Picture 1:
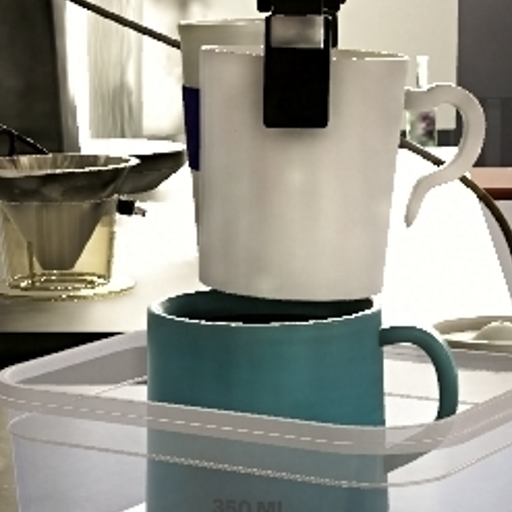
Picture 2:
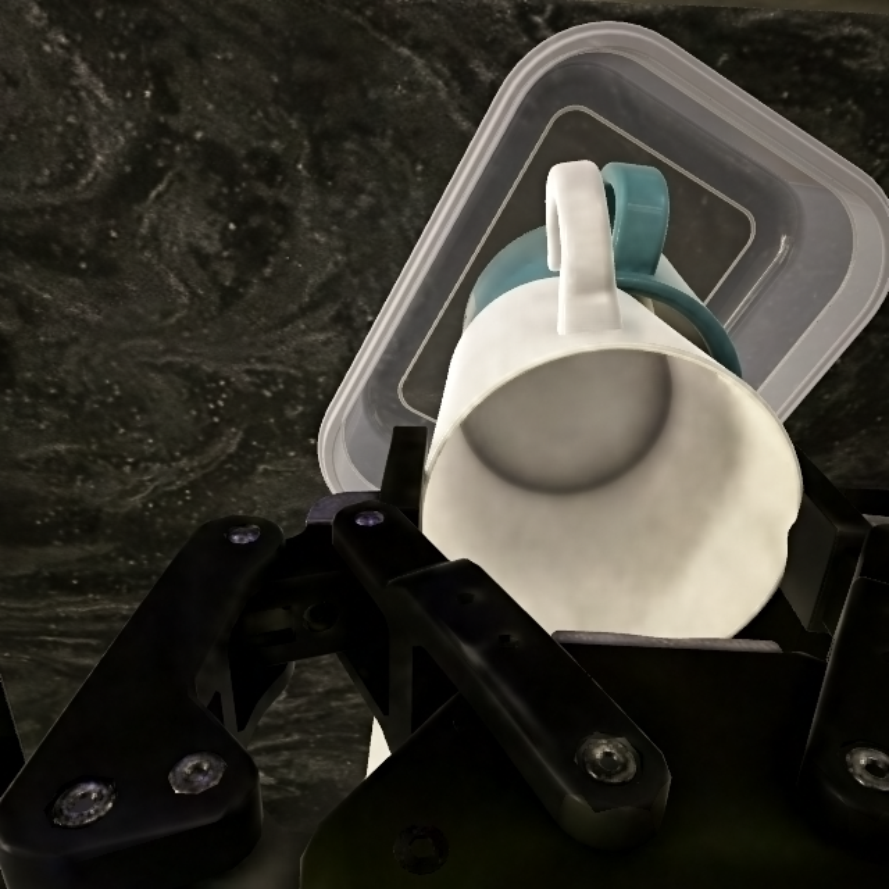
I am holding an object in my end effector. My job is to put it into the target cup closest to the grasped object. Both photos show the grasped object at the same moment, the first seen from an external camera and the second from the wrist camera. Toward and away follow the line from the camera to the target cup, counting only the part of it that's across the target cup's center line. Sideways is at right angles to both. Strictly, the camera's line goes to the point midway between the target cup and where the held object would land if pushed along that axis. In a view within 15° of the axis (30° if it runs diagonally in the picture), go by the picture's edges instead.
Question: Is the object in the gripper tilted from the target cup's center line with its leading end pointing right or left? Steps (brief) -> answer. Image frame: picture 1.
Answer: Leading end at (290, 285)
50 mm back along its center line: (298, 145)
If it were straight, that would be at (288, 145)
The difference has a component of 10.1 px right
At about 2.87 px/mm, that's 10.1 / 2.87 = 3.5 mm
Its tail end leans asin(3.5 / 50) = 4° that way, so its leading end points left
=> left
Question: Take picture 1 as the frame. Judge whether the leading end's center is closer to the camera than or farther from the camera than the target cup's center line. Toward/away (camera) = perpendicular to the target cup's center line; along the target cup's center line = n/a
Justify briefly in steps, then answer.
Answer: Picture 1: leading end at (290, 285), target cup at (263, 304)
Picture 2: leading end at (560, 389), target cup at (604, 412)
Let g be the gap along the axis, d the offset away from picture 1's camera, and s the offset to the right in picture 1
s ≈ 9.3 mm
In picture 1 it looks 6.6 mm out along the axis: 0.99 g + 0.17 d = 6.6
In picture 2 it looks -9.4 mm across the axis (right is positive): -0.92 d + 0.39 s = -9.4
Solving: g = 4.2 mm, d = 14.2 mm
=> farther
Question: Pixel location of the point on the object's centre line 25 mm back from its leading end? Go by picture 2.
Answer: (570, 420)
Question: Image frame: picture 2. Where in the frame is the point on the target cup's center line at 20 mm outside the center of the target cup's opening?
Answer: (616, 442)
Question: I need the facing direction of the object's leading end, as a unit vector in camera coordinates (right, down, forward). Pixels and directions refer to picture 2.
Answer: [0.03, -0.38, 0.92]
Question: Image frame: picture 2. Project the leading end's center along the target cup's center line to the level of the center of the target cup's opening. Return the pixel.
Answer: (558, 384)
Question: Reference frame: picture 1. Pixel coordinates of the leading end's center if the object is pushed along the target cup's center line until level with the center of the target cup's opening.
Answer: (290, 297)
